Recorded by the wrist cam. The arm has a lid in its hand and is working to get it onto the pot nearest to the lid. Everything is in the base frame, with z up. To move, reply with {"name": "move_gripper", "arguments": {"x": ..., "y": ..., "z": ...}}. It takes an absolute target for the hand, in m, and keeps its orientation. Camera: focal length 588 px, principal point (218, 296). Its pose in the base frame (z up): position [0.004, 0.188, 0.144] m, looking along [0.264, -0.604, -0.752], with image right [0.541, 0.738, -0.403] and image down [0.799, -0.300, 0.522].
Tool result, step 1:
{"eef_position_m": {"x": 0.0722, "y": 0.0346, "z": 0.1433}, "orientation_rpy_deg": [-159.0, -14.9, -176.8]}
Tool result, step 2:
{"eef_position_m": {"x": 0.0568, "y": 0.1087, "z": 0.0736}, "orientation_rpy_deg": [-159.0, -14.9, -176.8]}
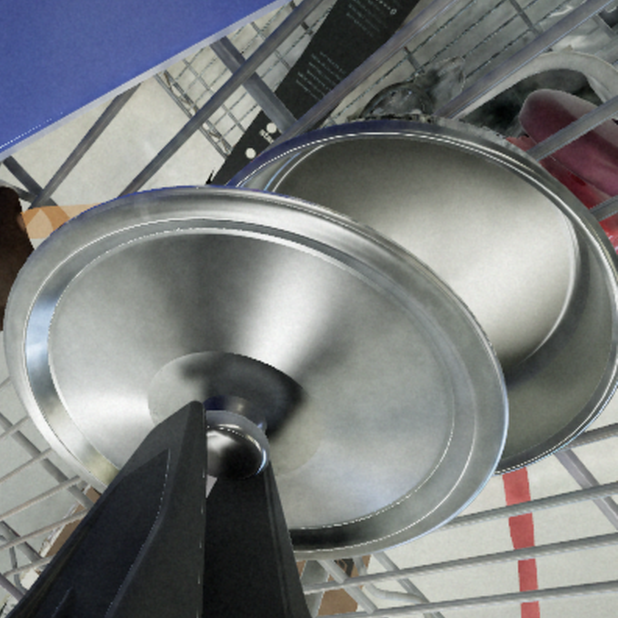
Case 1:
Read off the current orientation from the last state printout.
[-159.0, -14.9, -176.8]
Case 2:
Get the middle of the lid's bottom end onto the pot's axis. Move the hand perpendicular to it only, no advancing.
{"name": "move_gripper", "arguments": {"x": 0.0697, "y": 0.1261, "z": 0.0736}}
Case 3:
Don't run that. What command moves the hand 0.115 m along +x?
{"name": "move_gripper", "arguments": {"x": 0.1718, "y": 0.1087, "z": 0.0736}}
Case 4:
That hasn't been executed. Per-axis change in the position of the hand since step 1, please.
{"x": -0.0154, "y": 0.0741, "z": -0.0697}
